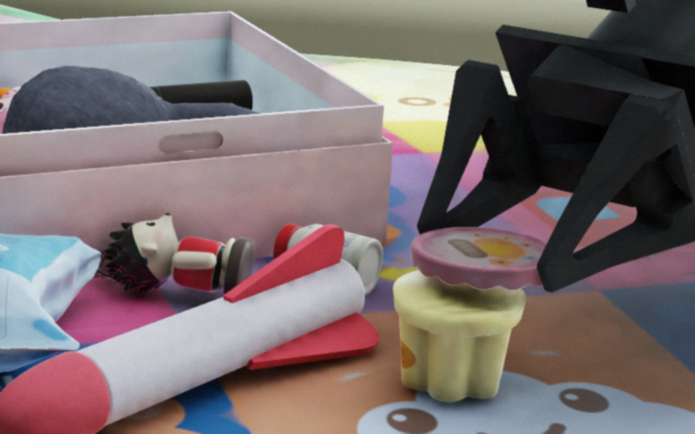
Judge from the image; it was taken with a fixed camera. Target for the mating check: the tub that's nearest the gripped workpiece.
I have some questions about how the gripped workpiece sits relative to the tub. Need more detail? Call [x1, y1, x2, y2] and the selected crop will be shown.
[350, 130, 630, 410]
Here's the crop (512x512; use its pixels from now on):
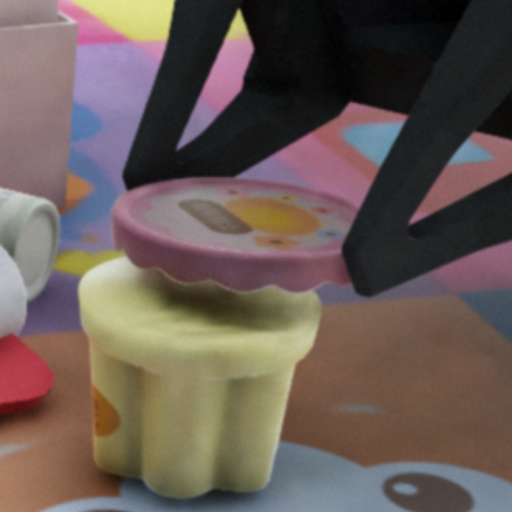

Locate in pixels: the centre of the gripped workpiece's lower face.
(243, 252)

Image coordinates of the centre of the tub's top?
(200, 297)

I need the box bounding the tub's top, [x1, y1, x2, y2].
[78, 251, 322, 346]

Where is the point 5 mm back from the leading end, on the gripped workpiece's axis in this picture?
(245, 229)

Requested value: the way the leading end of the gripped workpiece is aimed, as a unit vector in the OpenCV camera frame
[-0.05, 0.96, 0.28]

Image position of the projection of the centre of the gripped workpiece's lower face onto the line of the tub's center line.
(202, 269)

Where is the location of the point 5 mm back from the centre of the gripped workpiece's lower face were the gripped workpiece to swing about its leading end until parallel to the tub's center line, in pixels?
(245, 230)

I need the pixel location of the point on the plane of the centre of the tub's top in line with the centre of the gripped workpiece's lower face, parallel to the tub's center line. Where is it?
(241, 279)

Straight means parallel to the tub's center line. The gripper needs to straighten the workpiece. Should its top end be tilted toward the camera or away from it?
toward

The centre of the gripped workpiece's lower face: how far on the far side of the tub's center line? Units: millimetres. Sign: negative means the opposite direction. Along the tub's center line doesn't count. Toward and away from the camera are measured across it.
+12.2

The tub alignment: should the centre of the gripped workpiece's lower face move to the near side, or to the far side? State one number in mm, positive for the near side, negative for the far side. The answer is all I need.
+12.2

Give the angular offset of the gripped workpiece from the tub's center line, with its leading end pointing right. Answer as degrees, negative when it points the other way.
+1
